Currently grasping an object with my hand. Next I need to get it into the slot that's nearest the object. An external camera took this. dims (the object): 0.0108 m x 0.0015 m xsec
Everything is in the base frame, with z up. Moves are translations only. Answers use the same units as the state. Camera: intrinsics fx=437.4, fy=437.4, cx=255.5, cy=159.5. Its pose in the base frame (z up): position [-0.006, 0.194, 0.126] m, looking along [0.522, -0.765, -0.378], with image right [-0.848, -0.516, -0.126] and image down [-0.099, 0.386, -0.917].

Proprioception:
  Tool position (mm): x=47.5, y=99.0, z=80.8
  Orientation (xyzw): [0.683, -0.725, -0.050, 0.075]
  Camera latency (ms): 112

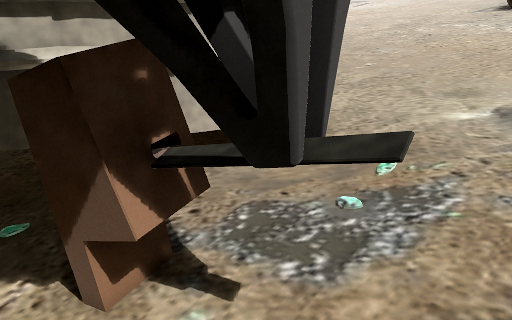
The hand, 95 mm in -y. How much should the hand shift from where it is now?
x=0.0, y=-95.0, z=0.0
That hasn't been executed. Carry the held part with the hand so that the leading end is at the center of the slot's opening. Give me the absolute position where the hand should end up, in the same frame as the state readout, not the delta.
x=49.4, y=93.3, z=83.3
